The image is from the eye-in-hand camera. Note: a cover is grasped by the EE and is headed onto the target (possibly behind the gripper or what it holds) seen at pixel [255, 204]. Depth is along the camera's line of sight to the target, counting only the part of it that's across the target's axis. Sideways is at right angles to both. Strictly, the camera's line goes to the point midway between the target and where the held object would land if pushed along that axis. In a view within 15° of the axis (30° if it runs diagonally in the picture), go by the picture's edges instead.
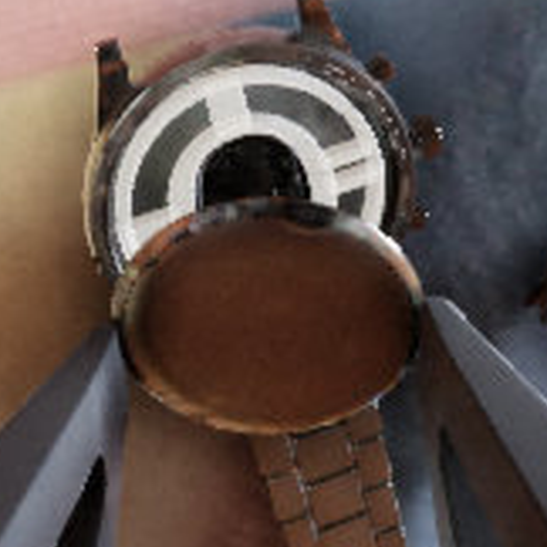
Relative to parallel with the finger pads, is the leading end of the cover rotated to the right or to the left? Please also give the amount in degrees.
Hard to tell from this view: somewhere between 12° left and 28° right. I'd look again from closer, or from another side.

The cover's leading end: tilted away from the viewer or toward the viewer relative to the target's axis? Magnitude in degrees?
toward, 8°
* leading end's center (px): (268, 317)

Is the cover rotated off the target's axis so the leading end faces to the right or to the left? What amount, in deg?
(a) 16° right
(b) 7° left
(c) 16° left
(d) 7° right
a

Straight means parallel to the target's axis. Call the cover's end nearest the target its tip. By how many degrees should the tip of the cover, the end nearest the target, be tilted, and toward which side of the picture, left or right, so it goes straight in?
16° to the left

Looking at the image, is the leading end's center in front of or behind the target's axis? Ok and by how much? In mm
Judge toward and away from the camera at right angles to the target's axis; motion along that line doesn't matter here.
behind, 12 mm

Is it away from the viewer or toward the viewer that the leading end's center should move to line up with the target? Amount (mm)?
toward, 12 mm
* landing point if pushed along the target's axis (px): (258, 290)
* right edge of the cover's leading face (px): (418, 281)
